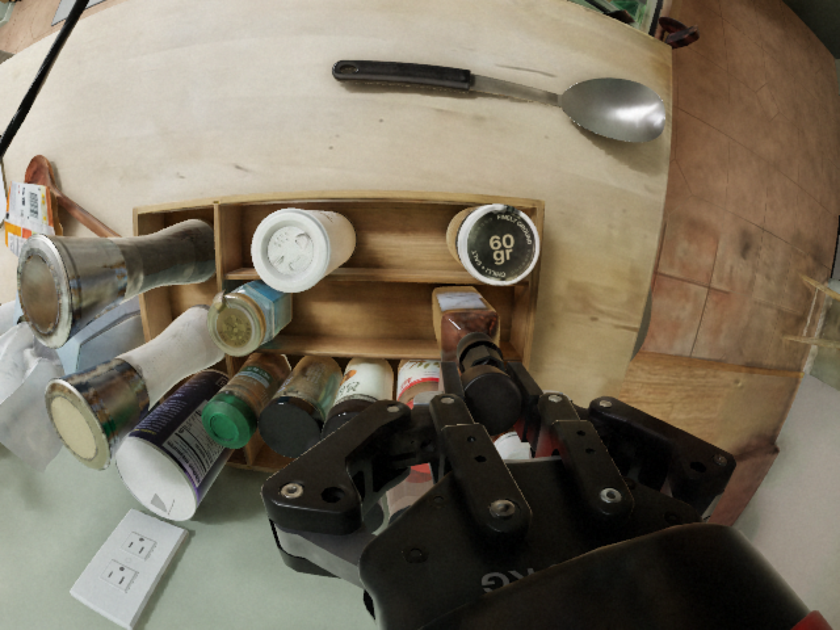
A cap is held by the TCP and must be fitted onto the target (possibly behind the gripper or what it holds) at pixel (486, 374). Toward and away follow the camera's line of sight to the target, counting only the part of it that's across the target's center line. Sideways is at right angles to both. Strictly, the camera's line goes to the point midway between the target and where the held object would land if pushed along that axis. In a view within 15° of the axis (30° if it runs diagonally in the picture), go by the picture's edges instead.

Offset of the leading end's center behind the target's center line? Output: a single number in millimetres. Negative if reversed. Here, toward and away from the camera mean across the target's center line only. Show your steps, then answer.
Leading end at [482, 392], target at [486, 374]
Gap along the axis ≈ 26.4 mm
Pushed straight on, it lands at [472, 369]
Its miss has a component of 10.6 px toward the viewer
Scale that way ≈ 1.71 px/mm
Offset = 10.6 / 1.71 = 6.2 mm
So: -6.2

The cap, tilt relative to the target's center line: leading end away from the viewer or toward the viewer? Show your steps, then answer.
Leading end at [482, 392]
20 mm back along its center line: [491, 405]
If it were straight, that would be at [491, 415]
The difference has a component of 8.3 px toward the viewer
At about 2.07 px/mm, that's 8.3 / 2.07 = 4.0 mm
Its tail end leans asin(4.0 / 20) = 12° that way, so its leading end points away from the viewer
So: Away

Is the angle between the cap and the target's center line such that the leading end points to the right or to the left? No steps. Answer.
Left

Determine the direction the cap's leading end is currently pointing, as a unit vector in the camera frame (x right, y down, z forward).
[-0.03, -0.04, 1.00]

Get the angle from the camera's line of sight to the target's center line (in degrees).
28

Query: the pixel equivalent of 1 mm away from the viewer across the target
1.7

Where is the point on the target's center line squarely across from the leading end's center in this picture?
[498, 398]
